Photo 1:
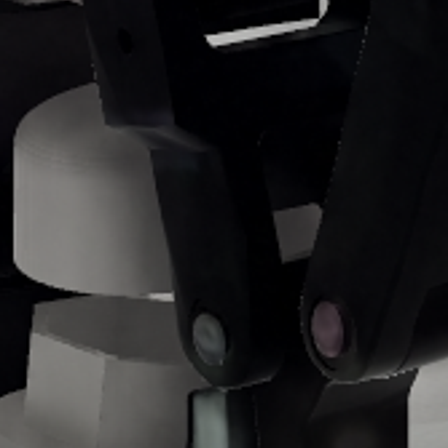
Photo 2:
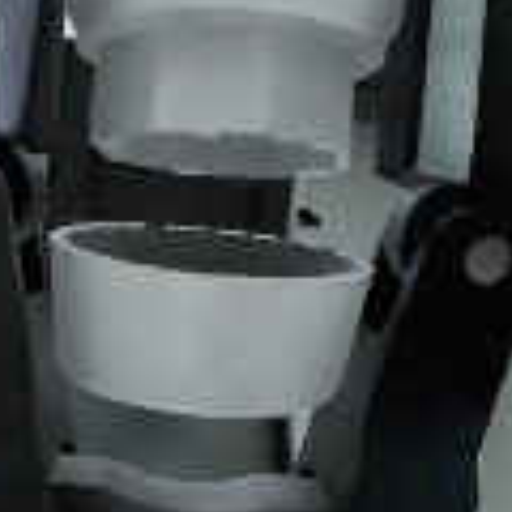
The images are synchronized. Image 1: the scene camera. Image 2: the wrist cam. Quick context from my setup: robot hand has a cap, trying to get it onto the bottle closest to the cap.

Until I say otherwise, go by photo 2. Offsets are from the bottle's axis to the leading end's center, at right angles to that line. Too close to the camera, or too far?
Too close.
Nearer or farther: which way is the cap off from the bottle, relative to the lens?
Nearer
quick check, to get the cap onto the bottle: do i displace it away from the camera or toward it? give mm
away from the camera, 1.6 mm
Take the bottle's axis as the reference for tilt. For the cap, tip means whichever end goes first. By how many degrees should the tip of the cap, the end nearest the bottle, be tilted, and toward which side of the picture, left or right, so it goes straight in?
2° to the left
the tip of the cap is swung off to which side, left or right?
right
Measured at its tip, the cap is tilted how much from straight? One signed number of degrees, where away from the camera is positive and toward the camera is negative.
-13°
